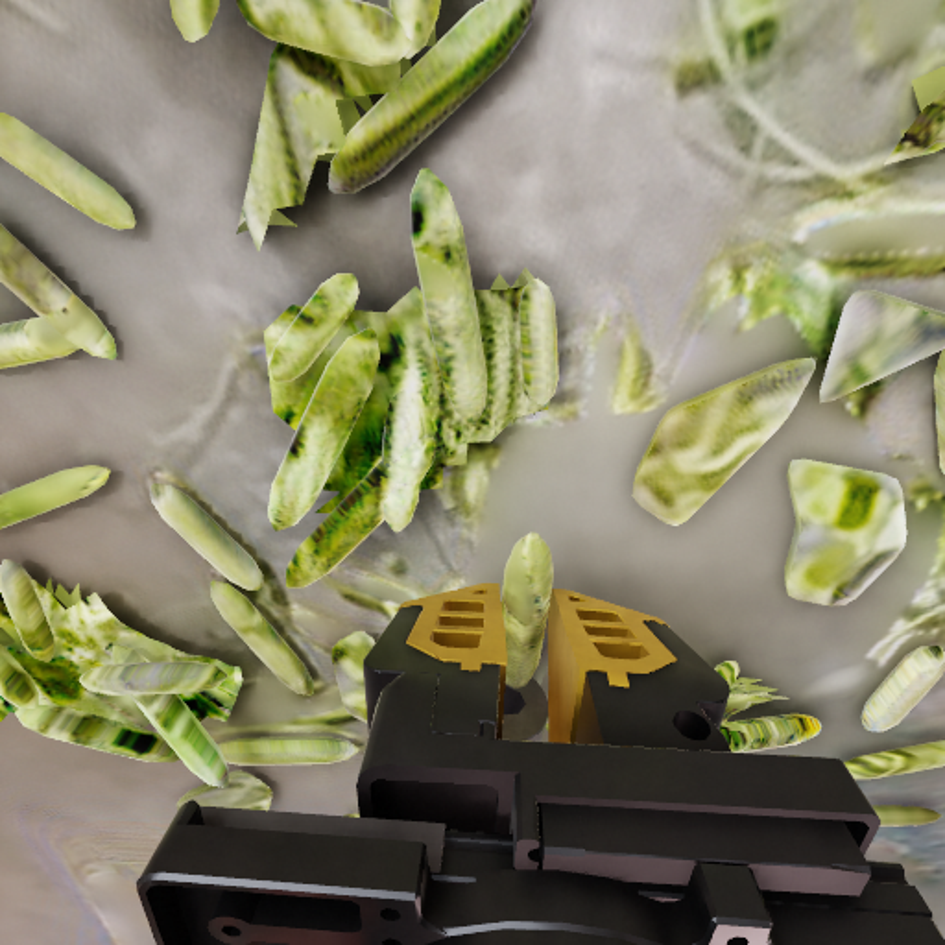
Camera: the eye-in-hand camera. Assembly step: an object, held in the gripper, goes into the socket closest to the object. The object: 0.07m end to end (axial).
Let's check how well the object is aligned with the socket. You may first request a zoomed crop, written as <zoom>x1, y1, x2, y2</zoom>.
<zoom>410, 560, 630, 780</zoom>
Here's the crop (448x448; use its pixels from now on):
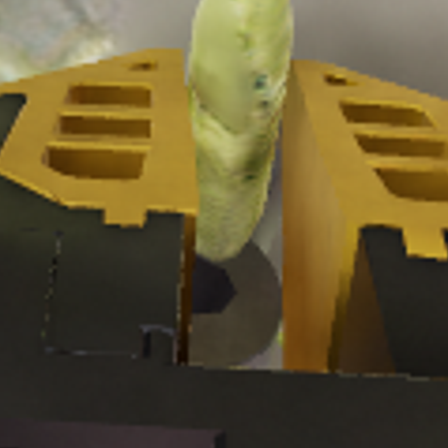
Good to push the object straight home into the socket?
Not yet. Swing the object's back end 4 degrees to the right and 11 degrees further from the camera, pivoting on its leading end. Move the object 2.5 mm to the left and 5.7 mm nearer to the camera. Then guide it straight in.
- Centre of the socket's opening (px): (191, 284)
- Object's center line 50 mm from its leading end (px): (240, 53)
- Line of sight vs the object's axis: 32 degrees
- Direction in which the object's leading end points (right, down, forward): [-0.03, 0.81, 0.59]
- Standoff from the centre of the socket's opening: 1.3 mm
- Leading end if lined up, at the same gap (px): (192, 278)
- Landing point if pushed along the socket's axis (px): (212, 261)
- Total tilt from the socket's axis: 11 degrees
